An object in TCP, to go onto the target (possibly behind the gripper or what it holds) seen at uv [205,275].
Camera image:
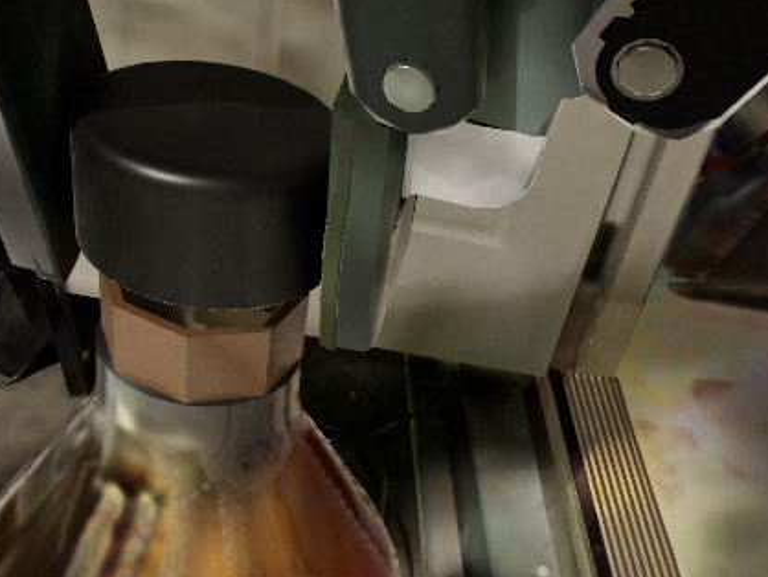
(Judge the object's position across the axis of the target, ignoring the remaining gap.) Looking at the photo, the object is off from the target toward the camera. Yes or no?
No

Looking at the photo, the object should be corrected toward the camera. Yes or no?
Yes
